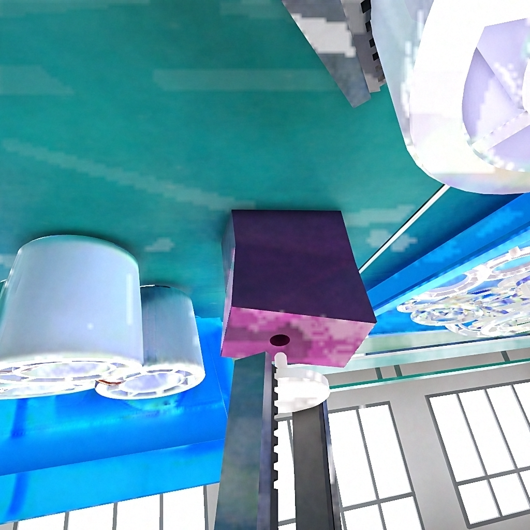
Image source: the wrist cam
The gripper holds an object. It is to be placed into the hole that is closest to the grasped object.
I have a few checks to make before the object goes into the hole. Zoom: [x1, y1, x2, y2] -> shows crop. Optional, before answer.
[220, 300, 330, 410]
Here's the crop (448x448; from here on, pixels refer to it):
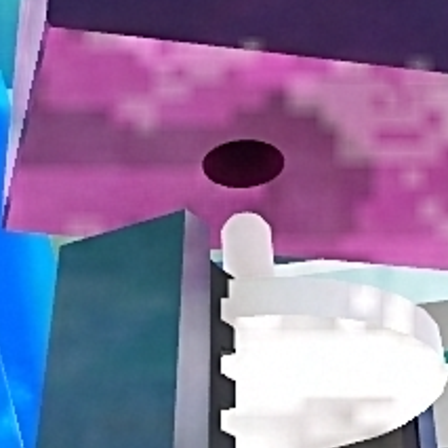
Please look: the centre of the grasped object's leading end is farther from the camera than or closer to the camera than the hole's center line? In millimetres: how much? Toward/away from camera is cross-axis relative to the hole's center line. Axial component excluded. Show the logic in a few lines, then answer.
Leading end at [245, 220], hole at [243, 164]
Gap along the axis ≈ 0.9 mm
Pushed straight in, it lands at [244, 212]
Its miss has a component of 47.5 px farther from the camera
Scale that way ≈ 6.1 px/mm
Offset = 47.5 / 6.1 = 7.8 mm
Answer: 7.8 mm farther
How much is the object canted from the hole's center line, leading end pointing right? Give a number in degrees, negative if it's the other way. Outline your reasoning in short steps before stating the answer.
Leading end at [245, 220]
10 mm back along its center line: [253, 324]
If it were straight, that would be at [252, 320]
The difference has a component of 1.0 px right
At about 11.21 px/mm, that's 1.0 / 11.21 = 0.1 mm
Its rear end leans asin(0.1 / 10) = 1° that way, so its leading end points left
Answer: -1
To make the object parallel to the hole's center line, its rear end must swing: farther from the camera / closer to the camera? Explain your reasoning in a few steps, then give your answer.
Leading end at [245, 220]
10 mm back along its center line: [253, 324]
If it were straight, that would be at [252, 320]
The difference has a component of 5.0 px farther from the camera
At about 5.59 px/mm, that's 5.0 / 5.59 = 0.9 mm
Its rear end leans asin(0.9 / 10) = 5° that way, so its leading end points closer to the camera
Answer: closer
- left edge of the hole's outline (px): [202, 167]
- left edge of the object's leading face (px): [220, 222]
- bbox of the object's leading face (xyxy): [220, 209, 269, 232]
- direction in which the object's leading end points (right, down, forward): [-0.04, -0.73, 0.68]
